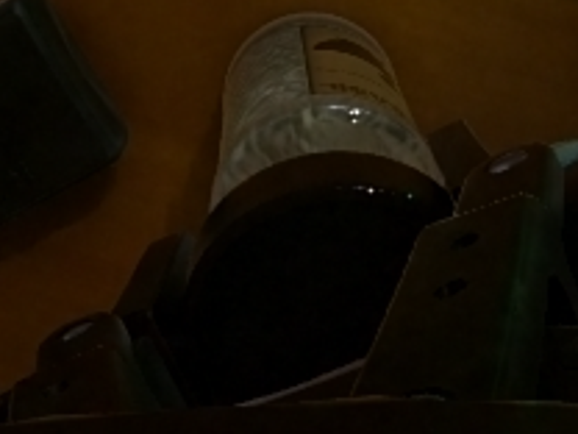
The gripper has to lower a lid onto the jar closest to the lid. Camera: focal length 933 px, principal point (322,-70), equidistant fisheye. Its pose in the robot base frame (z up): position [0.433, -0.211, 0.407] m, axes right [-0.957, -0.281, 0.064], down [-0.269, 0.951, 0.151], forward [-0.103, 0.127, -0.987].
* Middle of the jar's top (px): (329,219)
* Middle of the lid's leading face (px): (336,285)
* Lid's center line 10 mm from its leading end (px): (340,319)
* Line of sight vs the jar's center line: 27°
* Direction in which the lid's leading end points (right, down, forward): [-0.05, -0.14, 0.99]
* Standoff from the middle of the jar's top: 32.1 mm
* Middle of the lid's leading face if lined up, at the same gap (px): (344,310)
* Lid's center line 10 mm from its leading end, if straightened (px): (341,320)
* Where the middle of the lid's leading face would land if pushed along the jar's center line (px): (322,197)

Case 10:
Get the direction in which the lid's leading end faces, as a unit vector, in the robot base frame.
[-0.02, 0.01, -1.00]

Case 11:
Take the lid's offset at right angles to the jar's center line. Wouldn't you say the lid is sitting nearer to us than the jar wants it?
Yes

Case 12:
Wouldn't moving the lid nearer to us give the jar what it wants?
No

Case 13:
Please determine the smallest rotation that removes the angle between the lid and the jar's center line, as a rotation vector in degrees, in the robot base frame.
[0, -1, 0]

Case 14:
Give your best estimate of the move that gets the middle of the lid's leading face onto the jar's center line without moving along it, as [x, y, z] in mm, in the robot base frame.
[-2.5, 4.0, 0.0]
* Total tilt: 1°
